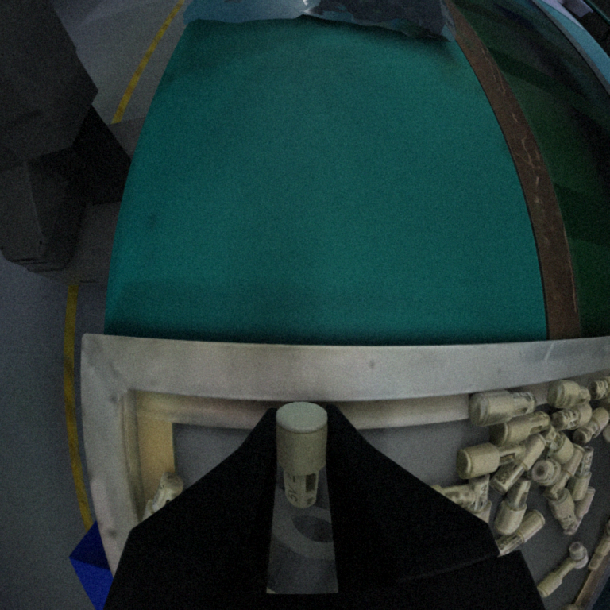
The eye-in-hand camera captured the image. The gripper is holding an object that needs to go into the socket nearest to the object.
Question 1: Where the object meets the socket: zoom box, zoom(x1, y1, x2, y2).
zoom(180, 380, 410, 610)
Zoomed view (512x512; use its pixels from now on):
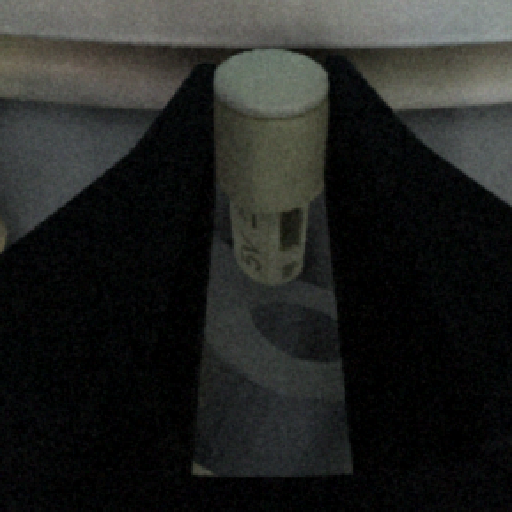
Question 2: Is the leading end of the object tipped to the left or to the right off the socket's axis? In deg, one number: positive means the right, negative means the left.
12
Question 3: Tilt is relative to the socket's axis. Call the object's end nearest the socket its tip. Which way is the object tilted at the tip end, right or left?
Right
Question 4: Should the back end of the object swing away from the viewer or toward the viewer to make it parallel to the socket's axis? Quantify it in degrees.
25° away
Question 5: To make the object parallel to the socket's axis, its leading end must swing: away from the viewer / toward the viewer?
Toward
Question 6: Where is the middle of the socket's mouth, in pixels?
(302, 330)
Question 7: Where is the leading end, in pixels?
(268, 260)
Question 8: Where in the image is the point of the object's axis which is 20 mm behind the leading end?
(269, 188)
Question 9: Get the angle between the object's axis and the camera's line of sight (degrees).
42
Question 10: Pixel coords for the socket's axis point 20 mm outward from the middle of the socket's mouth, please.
(337, 252)
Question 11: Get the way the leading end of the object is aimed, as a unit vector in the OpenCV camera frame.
[-0.02, 0.98, 0.19]
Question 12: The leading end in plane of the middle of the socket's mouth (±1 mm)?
No
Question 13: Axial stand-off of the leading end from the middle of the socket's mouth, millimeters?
14.0 mm
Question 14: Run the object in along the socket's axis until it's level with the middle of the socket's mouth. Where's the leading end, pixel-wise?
(245, 314)
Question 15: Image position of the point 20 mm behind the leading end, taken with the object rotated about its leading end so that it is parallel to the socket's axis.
(303, 174)
